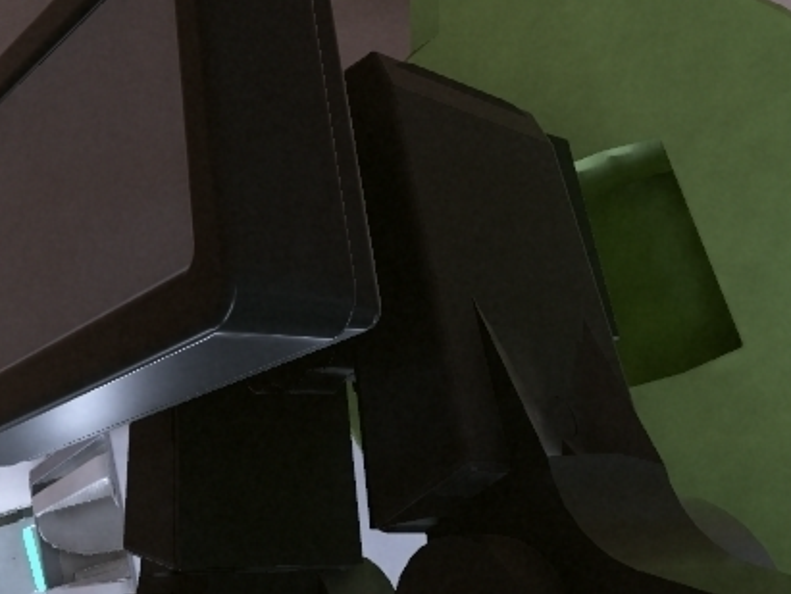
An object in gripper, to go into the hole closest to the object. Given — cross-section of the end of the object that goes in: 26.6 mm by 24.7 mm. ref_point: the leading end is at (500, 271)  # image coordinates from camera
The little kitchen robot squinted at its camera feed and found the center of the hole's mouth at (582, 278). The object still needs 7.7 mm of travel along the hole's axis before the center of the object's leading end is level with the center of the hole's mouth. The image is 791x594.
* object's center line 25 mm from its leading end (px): (342, 248)
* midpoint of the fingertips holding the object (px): (329, 165)
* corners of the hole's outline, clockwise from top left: (445, 213), (657, 129), (747, 355), (510, 421)
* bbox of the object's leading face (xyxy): [404, 138, 622, 395]
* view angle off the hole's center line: 18°
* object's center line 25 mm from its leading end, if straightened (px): (400, 264)
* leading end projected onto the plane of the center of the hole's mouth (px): (524, 273)
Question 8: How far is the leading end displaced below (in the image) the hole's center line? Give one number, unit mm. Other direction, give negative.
0
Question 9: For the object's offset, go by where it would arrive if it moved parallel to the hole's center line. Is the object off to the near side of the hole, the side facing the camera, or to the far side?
far
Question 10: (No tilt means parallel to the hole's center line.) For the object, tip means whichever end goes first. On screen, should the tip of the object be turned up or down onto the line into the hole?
up
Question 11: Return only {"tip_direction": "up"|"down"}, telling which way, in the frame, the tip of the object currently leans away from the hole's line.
{"tip_direction": "down"}
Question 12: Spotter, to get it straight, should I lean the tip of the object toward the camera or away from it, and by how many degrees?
Away from the camera, 17°
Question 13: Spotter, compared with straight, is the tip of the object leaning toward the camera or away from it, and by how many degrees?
Toward the camera, 17°
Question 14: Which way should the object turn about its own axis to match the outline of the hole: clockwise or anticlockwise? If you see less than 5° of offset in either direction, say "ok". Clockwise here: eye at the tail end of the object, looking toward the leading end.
ok
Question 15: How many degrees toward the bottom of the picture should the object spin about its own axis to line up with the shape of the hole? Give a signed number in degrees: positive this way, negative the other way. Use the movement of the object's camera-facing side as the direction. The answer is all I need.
-2
